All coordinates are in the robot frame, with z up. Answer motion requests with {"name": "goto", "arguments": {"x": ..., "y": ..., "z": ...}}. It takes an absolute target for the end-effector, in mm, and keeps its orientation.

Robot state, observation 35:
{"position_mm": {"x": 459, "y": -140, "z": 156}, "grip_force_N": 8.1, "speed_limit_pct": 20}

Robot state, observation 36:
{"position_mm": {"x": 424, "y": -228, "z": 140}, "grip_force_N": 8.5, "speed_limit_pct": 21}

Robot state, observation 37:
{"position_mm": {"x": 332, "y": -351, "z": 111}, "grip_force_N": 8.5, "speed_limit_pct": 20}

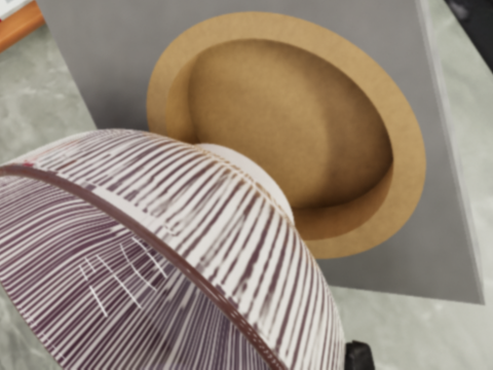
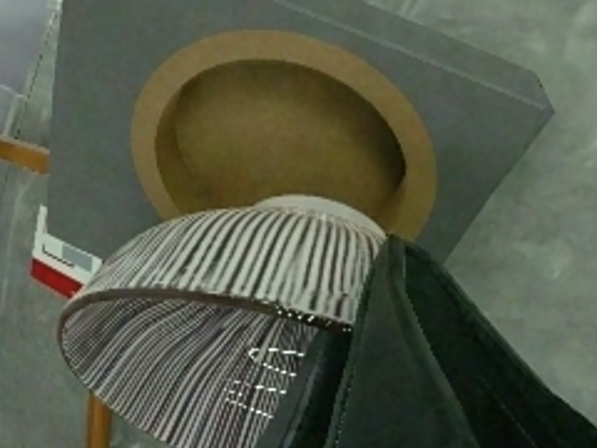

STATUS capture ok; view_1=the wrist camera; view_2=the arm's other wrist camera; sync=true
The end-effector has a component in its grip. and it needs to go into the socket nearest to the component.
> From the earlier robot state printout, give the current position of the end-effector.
{"x": 332, "y": -351, "z": 111}
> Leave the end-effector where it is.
{"name": "goto", "arguments": {"x": 332, "y": -351, "z": 111}}
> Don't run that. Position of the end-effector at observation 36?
{"x": 424, "y": -228, "z": 140}
